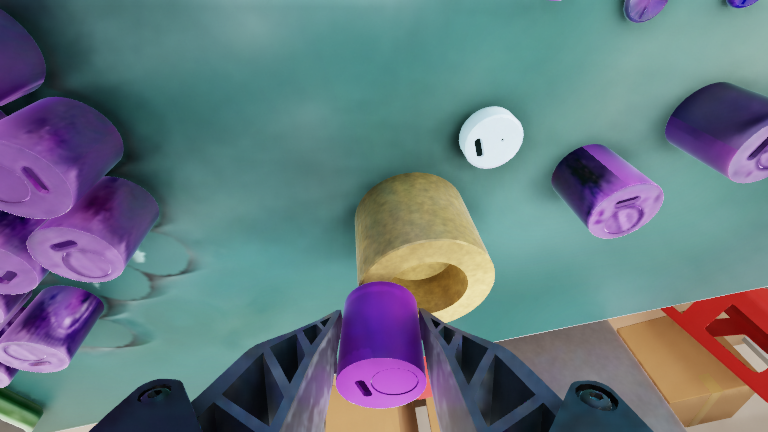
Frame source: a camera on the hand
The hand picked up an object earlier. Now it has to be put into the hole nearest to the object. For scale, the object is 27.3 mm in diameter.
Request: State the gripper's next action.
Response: Tilt the object's back end 3.7° right and 7.0° farther from the camera, pivoting on its leading end. Shift the object 0.0184 m right and 0.0016 m closer to the camera. Then guide it straight in.
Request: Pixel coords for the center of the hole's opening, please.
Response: [427, 290]
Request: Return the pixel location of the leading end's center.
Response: [380, 307]
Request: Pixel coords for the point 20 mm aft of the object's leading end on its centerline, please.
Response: [381, 355]
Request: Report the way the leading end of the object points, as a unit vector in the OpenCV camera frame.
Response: [-0.02, -0.55, 0.84]
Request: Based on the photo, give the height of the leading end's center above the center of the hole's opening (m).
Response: 0.0028
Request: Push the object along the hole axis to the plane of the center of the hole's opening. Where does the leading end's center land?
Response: [379, 300]
